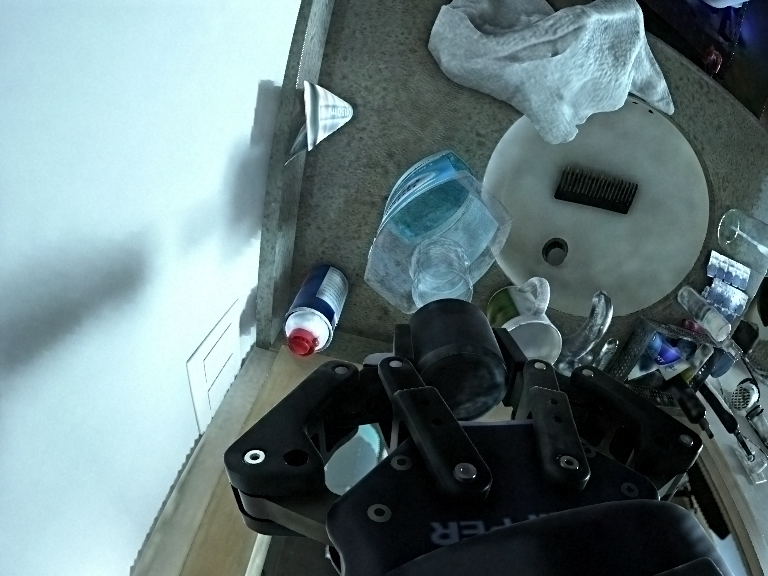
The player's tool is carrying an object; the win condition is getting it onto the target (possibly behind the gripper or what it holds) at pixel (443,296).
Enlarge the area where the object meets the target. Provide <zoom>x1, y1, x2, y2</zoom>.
<zoom>330, 250, 520, 440</zoom>
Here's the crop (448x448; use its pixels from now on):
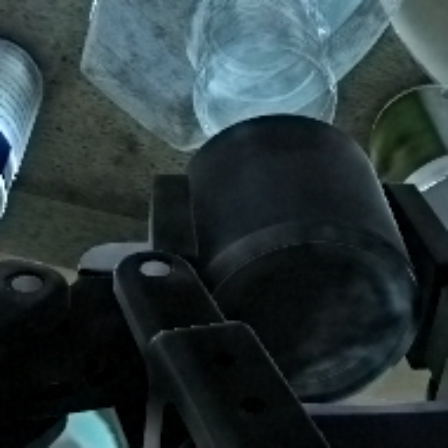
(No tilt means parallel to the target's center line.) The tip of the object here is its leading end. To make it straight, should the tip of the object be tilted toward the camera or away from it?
The tip should be tilted 5° toward the camera.
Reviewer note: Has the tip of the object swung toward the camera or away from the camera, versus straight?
The tip has swung 5° away from the camera.
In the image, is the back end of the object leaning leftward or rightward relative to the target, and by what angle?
Rightward, 4°
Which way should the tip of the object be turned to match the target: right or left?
Right
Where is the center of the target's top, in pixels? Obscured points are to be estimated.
(266,109)
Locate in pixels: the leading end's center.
(277,203)
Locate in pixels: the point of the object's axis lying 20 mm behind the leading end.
(290,256)
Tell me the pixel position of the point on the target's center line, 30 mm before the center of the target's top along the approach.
(274,178)
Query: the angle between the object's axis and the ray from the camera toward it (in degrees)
31 degrees
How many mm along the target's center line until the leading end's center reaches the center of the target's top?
39.0 mm
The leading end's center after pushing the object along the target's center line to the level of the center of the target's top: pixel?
(266,110)
